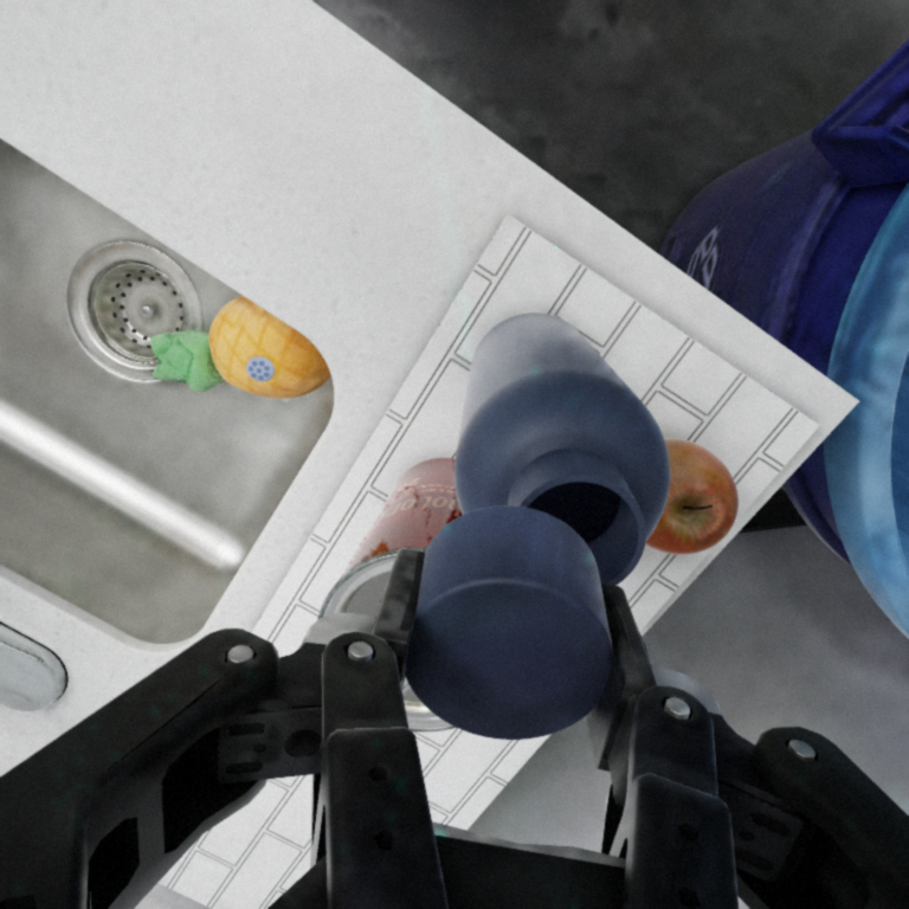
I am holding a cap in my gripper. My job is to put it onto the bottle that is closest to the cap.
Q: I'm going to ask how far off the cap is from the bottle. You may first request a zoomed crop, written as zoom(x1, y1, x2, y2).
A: zoom(270, 420, 720, 870)
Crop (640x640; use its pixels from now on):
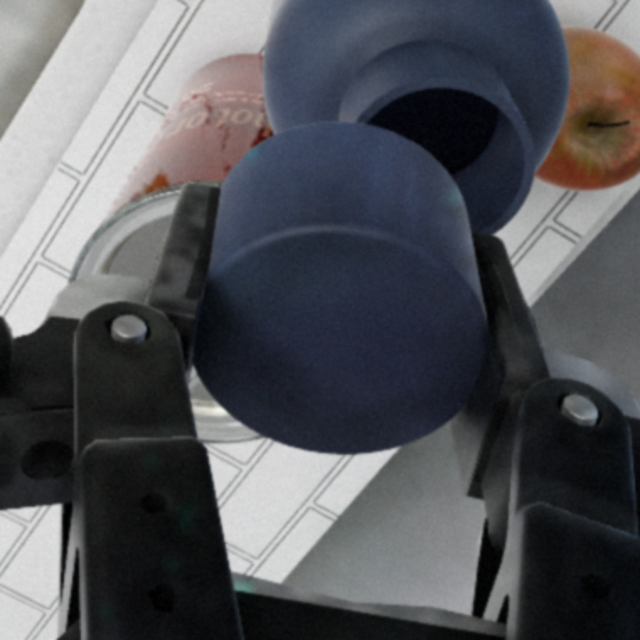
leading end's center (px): (339, 228)
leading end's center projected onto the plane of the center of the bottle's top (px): (336, 167)
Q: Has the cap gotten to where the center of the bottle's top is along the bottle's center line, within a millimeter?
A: no
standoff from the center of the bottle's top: 22.7 mm
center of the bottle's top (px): (437, 167)
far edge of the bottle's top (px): (449, 251)
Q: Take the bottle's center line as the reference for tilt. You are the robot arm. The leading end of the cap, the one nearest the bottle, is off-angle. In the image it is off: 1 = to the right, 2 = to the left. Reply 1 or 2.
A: 1
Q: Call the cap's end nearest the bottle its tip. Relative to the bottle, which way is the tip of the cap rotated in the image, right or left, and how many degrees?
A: Right, 3 degrees
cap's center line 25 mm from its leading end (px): (336, 335)
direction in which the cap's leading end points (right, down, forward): [0.09, -0.43, 0.90]
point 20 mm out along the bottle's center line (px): (452, 220)
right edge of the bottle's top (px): (535, 153)
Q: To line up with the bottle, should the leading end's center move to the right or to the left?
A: right
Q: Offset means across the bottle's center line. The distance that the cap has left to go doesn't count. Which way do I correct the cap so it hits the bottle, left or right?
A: right
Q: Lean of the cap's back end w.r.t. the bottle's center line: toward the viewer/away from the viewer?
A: away
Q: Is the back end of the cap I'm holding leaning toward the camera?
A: No.
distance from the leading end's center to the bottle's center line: 19.1 mm
